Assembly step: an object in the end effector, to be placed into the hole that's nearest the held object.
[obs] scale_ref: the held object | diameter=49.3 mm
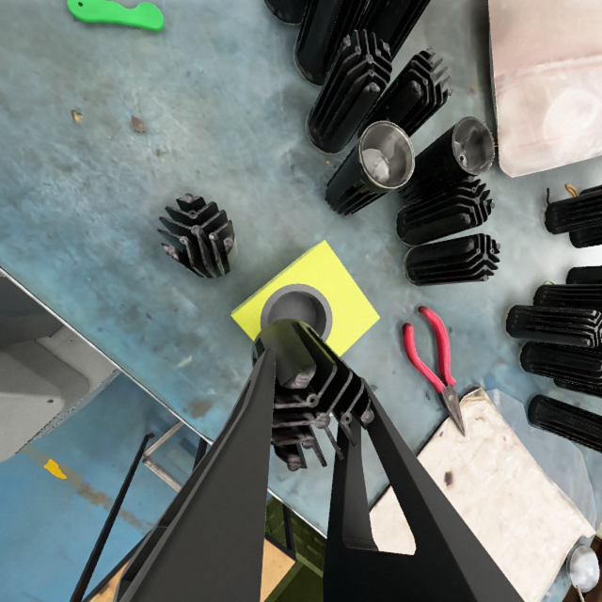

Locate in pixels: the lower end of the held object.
[286, 352]
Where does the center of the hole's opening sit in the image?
[298, 321]
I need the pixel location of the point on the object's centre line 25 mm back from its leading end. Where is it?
[294, 367]
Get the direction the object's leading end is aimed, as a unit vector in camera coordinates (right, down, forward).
[-0.24, -0.13, 0.96]
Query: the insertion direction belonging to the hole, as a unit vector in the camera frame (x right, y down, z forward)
[-0.28, -0.03, 0.96]
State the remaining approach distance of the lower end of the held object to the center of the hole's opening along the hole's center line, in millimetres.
Can't tell exactly from this far: roughly 13 to 33 mm. A closer look would settle it.
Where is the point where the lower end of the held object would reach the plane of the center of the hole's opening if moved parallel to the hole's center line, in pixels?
[279, 344]
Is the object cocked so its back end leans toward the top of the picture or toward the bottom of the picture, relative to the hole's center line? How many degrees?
6° down
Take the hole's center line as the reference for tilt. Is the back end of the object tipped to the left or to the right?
left
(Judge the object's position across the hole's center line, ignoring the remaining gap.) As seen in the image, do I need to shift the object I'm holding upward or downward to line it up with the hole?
upward
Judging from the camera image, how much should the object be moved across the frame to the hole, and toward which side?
15.4 mm toward the right
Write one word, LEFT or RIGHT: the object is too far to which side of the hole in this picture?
LEFT
